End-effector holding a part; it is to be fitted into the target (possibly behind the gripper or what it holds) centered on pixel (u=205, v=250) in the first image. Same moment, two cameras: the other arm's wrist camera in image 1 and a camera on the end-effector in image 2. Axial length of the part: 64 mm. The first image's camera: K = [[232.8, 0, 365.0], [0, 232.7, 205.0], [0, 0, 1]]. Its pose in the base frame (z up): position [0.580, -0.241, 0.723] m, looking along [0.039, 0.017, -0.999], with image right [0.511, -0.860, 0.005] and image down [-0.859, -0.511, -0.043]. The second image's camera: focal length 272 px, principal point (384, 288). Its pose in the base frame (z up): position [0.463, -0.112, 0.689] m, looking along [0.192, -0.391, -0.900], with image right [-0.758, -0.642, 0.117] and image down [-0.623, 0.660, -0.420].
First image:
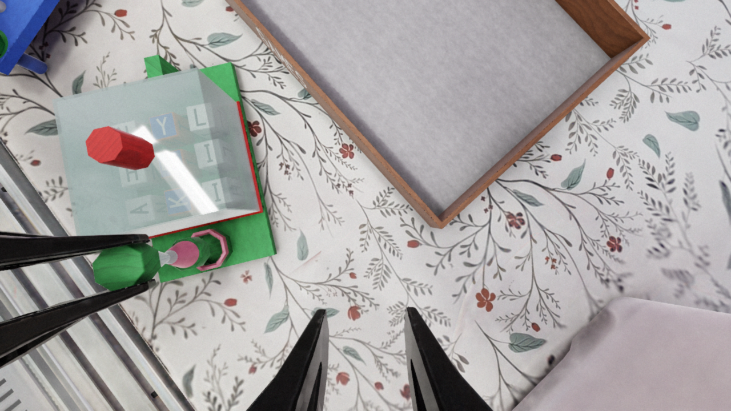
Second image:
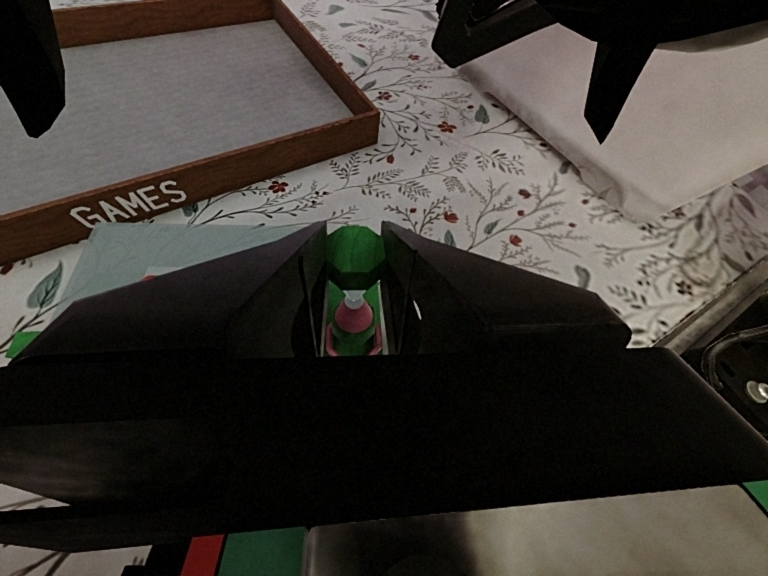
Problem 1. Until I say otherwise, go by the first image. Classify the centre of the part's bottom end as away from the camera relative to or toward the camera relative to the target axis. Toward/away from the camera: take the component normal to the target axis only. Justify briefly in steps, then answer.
The first image: leading end at (194, 252), target at (205, 250)
The second image: leading end at (353, 326), target at (353, 337)
Let g be the gap along the axis, d the offset away from the first image's camera, and s the offset downward in the first image
s ≈ 0.0 mm
In the first image it looks 6.6 mm out along the axis: 0.57 g + 0.82 d = 6.6
In the second image it looks 6.0 mm out along the axis: 0.25 g - 0.97 d + 0.06 s = 6.0
Solving: g = 14.9 mm, d = -2.3 mm
Answer: toward

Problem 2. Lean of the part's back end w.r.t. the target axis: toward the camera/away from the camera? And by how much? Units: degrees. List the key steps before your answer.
If it were straight, the part would be seen about 36° from end-on
It's seen about 28° from end-on
Its back end leans 36 - 28 = 8° toward the camera, so its leading end points away from the camera
Answer: toward, 8°
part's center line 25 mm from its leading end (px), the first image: (172, 256)
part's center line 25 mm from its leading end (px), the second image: (354, 302)
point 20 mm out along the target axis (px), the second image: (354, 327)
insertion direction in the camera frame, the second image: [-0.12, 0.42, 0.90]
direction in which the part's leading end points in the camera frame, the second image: [-0.10, 0.55, 0.83]
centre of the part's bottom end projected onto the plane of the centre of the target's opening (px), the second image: (353, 333)
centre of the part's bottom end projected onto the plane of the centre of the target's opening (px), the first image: (208, 249)

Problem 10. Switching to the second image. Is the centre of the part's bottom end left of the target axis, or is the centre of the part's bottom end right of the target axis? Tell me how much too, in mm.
left, 0.1 mm
